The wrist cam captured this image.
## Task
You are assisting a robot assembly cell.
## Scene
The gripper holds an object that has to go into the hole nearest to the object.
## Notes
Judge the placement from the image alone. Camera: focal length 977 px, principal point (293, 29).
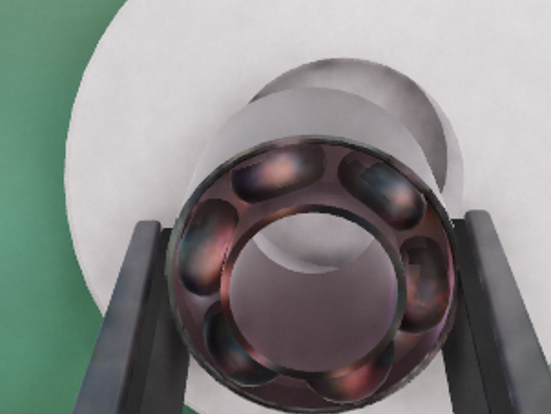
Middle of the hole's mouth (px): (342, 178)
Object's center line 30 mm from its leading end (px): (313, 273)
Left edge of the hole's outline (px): (221, 178)
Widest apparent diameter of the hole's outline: 243 px
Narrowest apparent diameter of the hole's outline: 239 px
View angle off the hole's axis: 10.3 deg
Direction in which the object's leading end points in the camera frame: [0.02, -0.16, 0.99]
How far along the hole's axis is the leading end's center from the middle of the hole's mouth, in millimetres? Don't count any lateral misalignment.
Hard to tell when looking along the axis: roughly 0 to 19 mm. A look from the side would settle it.
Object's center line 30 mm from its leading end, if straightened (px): (313, 247)
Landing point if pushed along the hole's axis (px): (312, 200)
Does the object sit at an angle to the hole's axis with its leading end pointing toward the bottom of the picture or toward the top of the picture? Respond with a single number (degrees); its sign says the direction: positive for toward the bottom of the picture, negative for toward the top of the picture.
-8.1
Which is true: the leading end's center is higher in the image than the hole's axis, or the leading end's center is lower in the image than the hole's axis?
Lower
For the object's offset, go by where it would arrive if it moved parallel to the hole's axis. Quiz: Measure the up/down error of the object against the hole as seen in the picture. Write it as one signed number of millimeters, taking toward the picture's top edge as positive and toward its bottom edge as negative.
-4.1 mm
